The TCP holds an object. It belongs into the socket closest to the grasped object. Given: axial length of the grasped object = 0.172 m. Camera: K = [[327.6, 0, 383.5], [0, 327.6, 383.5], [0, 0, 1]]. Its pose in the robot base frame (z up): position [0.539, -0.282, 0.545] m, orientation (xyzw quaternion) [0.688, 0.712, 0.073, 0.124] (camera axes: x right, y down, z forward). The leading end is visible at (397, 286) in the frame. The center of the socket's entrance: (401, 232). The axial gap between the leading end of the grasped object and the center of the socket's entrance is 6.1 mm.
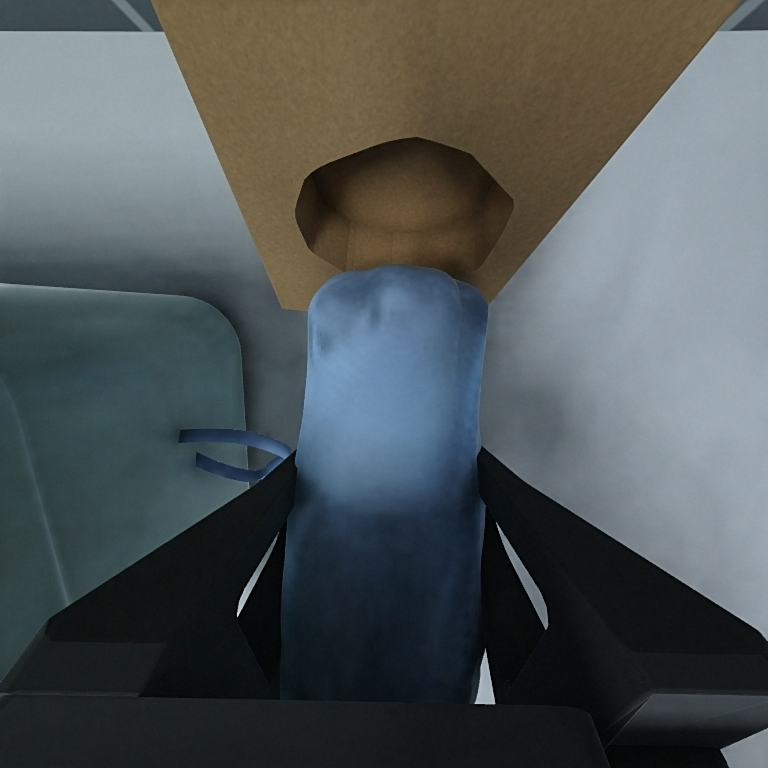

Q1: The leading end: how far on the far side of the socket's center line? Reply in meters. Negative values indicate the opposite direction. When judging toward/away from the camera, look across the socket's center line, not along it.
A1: 0.0172
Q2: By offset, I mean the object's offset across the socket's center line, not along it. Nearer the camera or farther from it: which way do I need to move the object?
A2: Nearer the camera.
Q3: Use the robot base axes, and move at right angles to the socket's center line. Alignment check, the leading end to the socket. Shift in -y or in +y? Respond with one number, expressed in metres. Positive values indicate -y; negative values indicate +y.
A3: -0.0008
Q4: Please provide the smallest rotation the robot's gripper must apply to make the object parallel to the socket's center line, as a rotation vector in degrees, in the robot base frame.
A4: [0, -10, 0]
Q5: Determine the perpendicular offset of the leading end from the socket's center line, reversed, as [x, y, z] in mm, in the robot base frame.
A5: [-8.9, 0.8, 14.7]
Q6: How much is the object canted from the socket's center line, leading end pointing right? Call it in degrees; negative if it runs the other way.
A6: -1
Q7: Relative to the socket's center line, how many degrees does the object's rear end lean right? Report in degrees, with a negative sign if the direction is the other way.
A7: 1
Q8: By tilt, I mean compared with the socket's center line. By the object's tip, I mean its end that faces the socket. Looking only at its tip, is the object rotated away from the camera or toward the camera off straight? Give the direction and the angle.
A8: Toward the camera, 10°
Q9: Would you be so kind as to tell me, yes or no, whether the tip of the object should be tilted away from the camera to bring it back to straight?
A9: Yes
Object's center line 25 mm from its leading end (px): (394, 362)
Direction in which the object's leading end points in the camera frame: [0.04, -1.00, 0.08]
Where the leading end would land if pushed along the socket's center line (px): (398, 269)
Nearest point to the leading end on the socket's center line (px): (400, 251)
